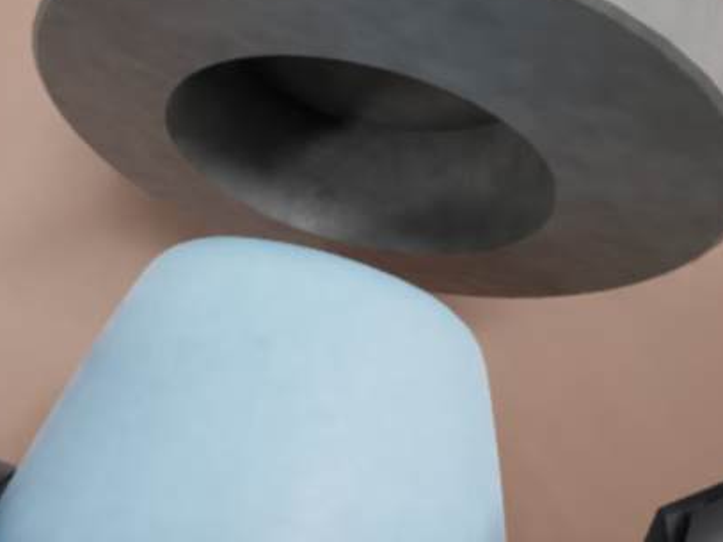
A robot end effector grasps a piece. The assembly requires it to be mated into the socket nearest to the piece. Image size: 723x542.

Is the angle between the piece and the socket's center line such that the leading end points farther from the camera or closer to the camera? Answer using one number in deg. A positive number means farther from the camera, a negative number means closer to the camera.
1
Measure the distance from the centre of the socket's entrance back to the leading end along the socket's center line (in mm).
20.8 mm
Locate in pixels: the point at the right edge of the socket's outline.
(543,225)
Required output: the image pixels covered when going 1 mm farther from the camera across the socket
2.5
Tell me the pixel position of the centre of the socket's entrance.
(347,173)
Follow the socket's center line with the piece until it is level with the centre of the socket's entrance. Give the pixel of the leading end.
(343,183)
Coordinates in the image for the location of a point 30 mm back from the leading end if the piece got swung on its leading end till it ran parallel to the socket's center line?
(264,493)
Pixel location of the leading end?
(315,294)
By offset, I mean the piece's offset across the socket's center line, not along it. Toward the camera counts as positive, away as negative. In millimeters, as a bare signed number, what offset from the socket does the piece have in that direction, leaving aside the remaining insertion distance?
-4.4
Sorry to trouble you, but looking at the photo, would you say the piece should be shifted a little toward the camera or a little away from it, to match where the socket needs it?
toward
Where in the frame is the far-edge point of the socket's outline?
(331,238)
